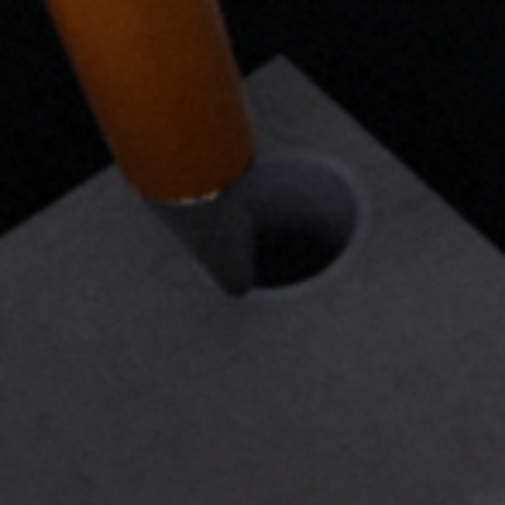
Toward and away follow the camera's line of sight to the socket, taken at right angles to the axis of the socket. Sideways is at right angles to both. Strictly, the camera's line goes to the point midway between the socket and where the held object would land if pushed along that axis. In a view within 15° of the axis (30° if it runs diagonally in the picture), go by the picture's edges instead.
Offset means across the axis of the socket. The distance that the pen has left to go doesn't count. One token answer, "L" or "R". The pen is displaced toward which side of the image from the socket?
L
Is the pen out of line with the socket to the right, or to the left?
left
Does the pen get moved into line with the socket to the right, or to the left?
right
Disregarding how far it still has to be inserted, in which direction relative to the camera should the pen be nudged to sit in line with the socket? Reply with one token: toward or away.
away
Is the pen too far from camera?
No
